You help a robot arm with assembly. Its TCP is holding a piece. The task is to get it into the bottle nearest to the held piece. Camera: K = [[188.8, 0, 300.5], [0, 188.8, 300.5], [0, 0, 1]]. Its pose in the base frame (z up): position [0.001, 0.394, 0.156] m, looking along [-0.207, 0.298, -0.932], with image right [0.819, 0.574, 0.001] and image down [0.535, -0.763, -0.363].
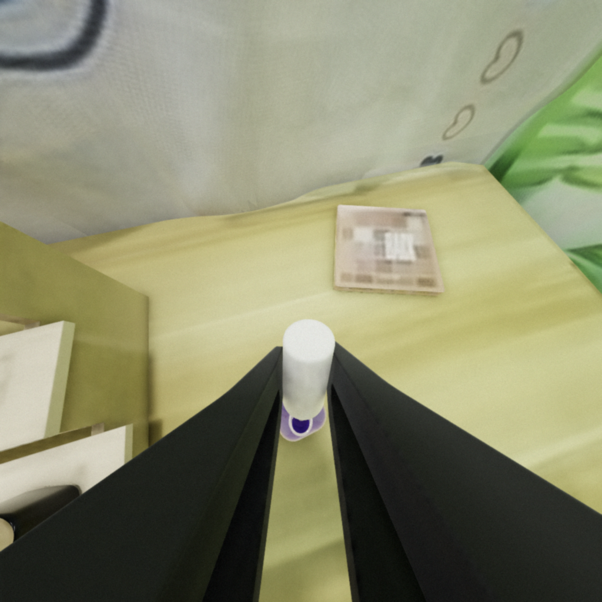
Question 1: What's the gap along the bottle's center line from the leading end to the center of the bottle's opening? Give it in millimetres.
Hard to tell from nearly end-on: roughly 0 to 7 mm. A look from the side would settle it.

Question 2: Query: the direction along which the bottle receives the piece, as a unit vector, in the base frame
[0.00, 0.00, -1.00]
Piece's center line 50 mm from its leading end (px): [305, 370]

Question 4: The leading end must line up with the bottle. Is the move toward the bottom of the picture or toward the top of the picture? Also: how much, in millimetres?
Down, 3.2 mm

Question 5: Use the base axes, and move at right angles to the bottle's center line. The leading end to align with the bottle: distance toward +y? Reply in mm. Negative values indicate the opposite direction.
-2.8
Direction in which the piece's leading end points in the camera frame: [-0.03, 0.73, 0.68]
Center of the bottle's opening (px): [300, 422]

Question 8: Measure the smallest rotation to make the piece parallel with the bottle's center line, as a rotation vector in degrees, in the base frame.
[22, 13, 0]

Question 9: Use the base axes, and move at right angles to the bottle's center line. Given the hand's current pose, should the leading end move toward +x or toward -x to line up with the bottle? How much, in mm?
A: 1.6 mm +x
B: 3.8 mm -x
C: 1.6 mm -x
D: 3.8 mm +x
A
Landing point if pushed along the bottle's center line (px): [301, 416]

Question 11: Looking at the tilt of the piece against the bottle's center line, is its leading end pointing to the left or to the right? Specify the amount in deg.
Left, 1.6°

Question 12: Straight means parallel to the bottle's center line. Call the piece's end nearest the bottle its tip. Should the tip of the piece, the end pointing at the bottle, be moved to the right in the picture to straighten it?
Yes
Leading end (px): [301, 417]
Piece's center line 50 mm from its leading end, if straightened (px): [301, 457]
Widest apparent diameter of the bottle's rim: 20 px
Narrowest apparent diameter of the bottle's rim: 17 px

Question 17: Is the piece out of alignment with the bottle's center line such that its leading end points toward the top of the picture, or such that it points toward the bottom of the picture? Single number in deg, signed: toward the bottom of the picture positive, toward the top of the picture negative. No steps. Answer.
+25.8
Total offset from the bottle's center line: 3.2 mm
